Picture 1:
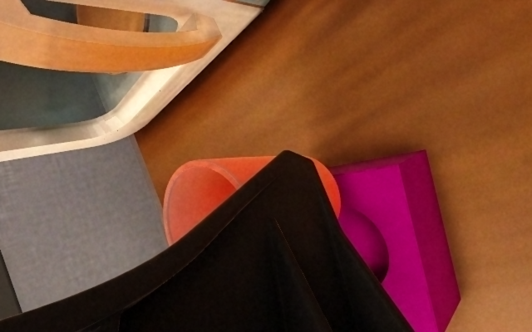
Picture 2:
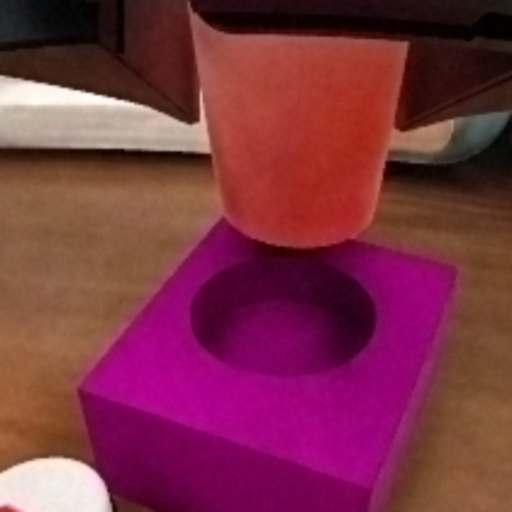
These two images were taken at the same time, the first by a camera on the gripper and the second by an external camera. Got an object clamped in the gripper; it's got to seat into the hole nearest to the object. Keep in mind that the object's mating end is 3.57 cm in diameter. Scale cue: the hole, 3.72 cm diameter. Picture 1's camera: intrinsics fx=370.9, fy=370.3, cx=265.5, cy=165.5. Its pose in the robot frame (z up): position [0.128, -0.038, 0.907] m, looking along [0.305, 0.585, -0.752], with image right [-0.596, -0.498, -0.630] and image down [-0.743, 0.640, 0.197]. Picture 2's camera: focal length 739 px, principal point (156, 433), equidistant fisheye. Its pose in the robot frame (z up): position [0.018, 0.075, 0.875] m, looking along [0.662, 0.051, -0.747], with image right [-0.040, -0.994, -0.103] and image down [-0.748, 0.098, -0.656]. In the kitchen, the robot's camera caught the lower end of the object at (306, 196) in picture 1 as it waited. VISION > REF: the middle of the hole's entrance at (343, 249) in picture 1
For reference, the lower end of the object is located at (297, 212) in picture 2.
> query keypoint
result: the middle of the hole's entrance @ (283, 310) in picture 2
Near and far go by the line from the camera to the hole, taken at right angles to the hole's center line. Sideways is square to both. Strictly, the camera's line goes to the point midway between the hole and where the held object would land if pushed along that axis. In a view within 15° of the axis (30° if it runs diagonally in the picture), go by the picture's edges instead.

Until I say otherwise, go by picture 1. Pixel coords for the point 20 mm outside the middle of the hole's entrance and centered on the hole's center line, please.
(317, 269)

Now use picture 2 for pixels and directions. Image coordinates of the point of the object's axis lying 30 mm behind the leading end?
(299, 83)

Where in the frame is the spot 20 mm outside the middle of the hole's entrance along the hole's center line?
(284, 225)

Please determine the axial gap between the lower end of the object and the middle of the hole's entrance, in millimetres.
7 mm

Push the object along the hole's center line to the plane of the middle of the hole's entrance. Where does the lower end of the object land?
(297, 238)

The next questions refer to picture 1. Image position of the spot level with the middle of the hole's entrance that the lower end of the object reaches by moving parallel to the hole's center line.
(315, 191)

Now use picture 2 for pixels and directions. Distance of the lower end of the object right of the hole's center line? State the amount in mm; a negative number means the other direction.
3

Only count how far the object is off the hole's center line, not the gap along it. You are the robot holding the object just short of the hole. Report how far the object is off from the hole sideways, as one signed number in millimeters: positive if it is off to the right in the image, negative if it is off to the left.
+3 mm

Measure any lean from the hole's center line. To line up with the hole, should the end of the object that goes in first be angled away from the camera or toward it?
away

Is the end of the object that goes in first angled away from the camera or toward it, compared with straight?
toward

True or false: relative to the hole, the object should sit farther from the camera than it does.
False

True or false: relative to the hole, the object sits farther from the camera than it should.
True
